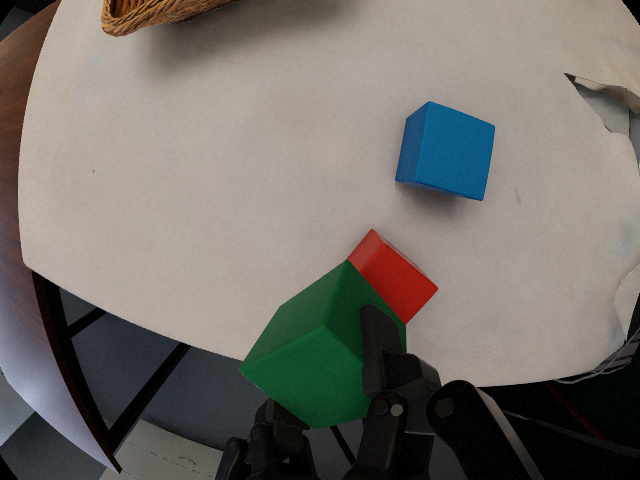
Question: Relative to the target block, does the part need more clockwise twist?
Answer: No.
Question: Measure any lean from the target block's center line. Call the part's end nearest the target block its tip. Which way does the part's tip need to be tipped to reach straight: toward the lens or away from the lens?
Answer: Away from the lens, by 4°.
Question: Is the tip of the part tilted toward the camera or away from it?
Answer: toward
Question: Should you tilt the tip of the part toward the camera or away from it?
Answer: away
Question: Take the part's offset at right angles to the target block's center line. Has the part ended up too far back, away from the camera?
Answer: No
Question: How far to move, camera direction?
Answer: 9 mm away from the camera.
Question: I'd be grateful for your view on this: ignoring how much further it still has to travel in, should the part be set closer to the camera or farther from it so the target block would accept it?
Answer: farther
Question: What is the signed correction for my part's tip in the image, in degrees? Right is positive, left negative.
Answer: -14°
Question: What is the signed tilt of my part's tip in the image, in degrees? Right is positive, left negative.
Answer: 14°
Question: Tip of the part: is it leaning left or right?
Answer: Right.
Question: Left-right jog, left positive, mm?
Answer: -28 mm
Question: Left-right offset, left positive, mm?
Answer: 28 mm
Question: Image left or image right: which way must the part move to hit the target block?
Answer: Image right
